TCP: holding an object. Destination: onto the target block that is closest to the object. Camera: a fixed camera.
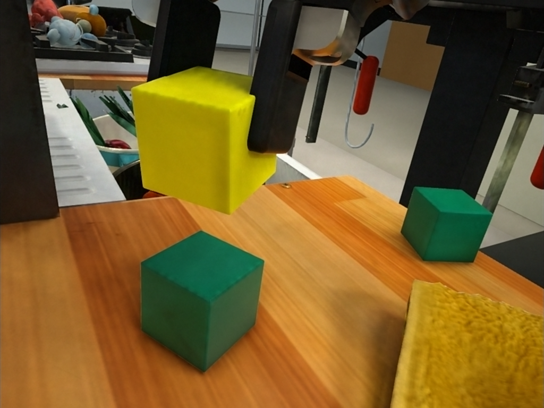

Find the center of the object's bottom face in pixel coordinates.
[212, 180]
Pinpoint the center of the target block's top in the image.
[204, 260]
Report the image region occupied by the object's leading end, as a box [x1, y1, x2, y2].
[142, 151, 276, 216]
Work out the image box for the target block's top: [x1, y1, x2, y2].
[138, 228, 266, 302]
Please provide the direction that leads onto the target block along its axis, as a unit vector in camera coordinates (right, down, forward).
[-0.13, 0.89, 0.44]
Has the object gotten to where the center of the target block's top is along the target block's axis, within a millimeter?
No
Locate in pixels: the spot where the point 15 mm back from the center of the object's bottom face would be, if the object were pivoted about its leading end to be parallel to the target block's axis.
[216, 132]
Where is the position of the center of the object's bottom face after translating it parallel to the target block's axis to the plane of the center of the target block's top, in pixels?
[206, 257]
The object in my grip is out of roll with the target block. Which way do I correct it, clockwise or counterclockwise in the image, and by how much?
Clockwise, by 8°.
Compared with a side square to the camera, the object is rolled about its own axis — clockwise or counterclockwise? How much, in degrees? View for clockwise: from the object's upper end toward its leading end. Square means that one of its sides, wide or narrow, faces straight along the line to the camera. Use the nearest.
33 degrees clockwise
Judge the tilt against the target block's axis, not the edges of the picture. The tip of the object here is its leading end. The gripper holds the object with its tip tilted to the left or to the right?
The tip is tilted to the right.
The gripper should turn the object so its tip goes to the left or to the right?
So the tip goes to the left.
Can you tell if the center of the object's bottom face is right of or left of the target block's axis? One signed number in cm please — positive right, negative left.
0.1
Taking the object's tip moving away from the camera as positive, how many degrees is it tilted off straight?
5°
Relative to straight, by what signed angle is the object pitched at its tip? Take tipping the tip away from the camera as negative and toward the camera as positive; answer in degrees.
-5°
